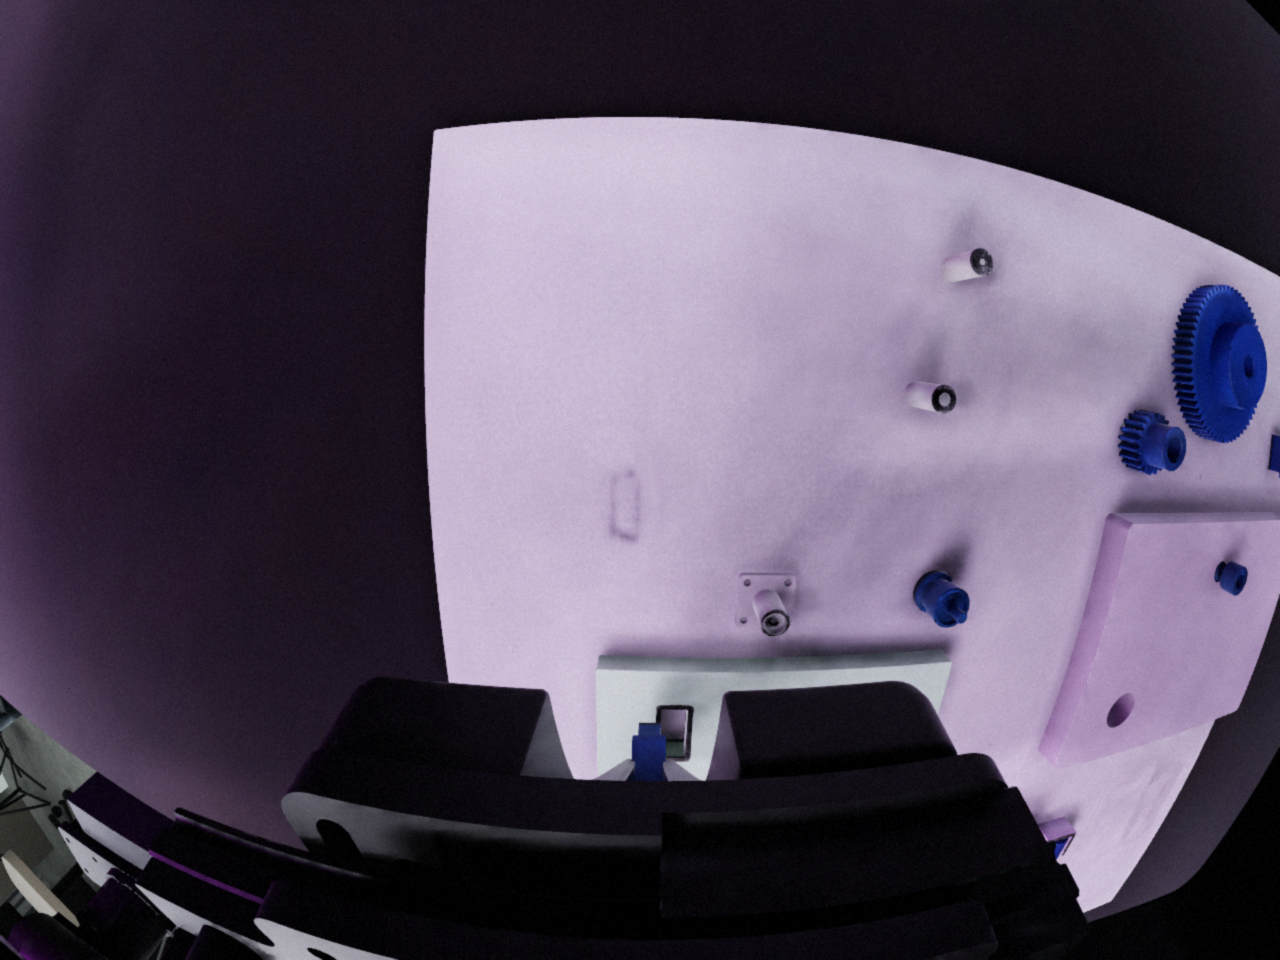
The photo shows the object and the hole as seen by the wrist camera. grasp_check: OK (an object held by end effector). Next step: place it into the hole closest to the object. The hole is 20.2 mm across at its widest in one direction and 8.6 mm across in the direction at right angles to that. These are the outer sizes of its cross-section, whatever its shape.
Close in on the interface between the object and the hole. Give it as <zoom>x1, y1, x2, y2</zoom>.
<zoom>590, 670, 730, 810</zoom>
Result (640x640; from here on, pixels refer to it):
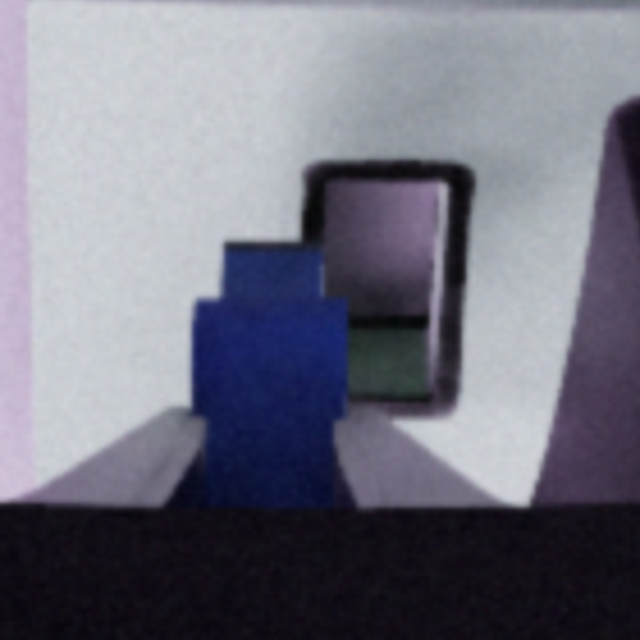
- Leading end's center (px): (275, 352)
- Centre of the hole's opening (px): (381, 294)
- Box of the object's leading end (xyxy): [223, 240, 324, 457]
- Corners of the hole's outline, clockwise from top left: (325, 178), (451, 180), (434, 403), (314, 401)
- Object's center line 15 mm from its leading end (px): (270, 489)
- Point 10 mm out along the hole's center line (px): (384, 383)
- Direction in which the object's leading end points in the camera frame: [0.03, -0.16, 0.99]
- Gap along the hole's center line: 9.7 mm
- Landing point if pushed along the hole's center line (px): (276, 266)
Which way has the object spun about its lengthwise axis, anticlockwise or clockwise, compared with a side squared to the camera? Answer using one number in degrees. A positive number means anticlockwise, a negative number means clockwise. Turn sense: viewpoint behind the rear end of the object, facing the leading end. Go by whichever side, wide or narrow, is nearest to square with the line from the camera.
2
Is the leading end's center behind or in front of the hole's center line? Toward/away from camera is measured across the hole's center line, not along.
In front
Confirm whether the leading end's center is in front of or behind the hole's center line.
In front
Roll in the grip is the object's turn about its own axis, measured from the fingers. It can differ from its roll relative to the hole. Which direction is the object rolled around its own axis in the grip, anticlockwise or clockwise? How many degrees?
Anticlockwise, 1°
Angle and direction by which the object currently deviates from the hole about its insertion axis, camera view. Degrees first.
2° counterclockwise
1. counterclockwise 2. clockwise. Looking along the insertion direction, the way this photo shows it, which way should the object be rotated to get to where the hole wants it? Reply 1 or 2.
2
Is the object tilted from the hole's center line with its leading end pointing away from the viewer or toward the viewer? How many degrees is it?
Away, 3°
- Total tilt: 3°
